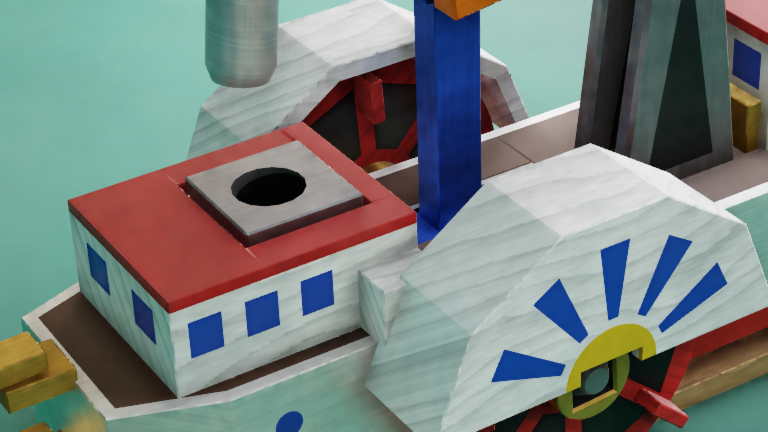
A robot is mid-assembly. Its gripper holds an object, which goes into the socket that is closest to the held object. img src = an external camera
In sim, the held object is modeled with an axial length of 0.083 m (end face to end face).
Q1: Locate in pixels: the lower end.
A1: [240, 78]

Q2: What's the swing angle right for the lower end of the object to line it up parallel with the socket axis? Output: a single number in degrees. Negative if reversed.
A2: 6

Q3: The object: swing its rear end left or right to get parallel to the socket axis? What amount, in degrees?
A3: left, 6 deg

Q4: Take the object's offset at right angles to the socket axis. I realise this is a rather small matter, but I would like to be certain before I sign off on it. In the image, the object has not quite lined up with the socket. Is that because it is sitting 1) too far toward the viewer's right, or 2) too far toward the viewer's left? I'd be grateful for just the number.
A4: 2

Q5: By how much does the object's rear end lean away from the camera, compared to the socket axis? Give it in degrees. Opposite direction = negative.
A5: 9

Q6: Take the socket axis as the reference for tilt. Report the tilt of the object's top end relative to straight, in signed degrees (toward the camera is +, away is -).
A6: -9°

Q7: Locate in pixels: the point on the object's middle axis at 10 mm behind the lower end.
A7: [241, 29]

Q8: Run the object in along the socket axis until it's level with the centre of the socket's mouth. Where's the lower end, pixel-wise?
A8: [248, 166]

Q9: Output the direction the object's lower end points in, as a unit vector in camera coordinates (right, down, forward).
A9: [-0.05, 0.92, 0.38]

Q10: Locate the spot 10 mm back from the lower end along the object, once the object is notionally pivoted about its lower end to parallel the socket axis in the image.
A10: [236, 32]

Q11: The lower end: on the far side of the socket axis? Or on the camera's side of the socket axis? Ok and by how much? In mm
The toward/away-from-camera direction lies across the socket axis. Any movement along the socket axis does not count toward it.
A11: far side, 8.5 mm

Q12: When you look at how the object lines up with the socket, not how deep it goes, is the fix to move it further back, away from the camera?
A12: No

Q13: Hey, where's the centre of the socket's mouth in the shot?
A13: [268, 186]

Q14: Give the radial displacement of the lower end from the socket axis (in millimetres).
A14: 9.3 mm
